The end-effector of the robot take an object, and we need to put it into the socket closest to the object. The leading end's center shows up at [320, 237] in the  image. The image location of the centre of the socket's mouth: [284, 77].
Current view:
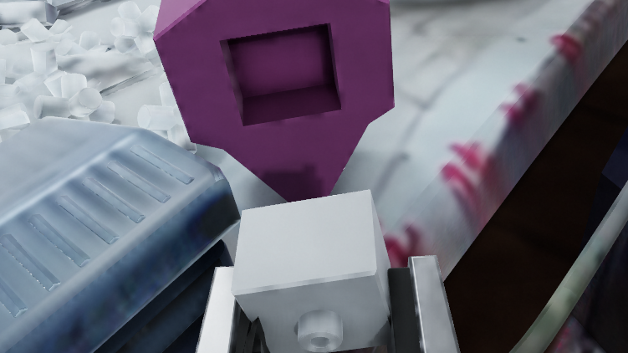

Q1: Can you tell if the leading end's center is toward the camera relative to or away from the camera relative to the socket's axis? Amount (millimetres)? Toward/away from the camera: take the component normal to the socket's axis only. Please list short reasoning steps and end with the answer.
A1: Leading end at [320, 237], socket at [284, 77]
Gap along the axis ≈ 36.0 mm
Pushed straight in, it lands at [299, 93]
Its miss has a component of 17.7 px away from the camera
Scale that way ≈ 4.25 px/mm
Offset = 17.7 / 4.25 = 4.2 mm
Final answer: Away, 4.2 mm
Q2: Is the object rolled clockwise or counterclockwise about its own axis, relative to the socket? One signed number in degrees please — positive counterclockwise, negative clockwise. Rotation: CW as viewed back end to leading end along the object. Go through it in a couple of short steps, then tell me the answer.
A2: Across its leading end, its midline runs from [262, 246] to [380, 227]
Matched to the socket, that would run from [260, 242] to [381, 232]
So it's rolled about 7° counterclockwise
Final answer: 7
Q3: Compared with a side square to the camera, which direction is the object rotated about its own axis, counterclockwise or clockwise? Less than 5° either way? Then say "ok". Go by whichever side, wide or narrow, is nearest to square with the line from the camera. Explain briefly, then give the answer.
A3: Across its leading end, its midline runs from [262, 246] to [380, 227]
Square to the camera, that would run from [259, 237] to [381, 236]
So it's rolled about 14° counterclockwise
Final answer: Counterclockwise
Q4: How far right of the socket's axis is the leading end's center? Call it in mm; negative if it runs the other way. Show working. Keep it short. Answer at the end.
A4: Leading end at [320, 237], socket at [284, 77]
Gap along the axis ≈ 36.0 mm
Pushed straight in, it lands at [299, 93]
Its miss has a component of 12.5 px right
Scale that way ≈ 5.21 px/mm
Offset = 12.5 / 5.21 = 2.4 mm
Final answer: 2.4
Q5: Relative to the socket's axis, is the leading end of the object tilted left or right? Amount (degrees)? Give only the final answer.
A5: Right, 7°
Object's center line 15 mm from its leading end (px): [320, 334]
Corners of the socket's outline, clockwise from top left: [219, 40], [330, 22], [341, 109], [243, 126]
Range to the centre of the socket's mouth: 10.7 cm
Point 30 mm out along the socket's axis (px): [298, 190]
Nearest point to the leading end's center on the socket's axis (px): [301, 220]
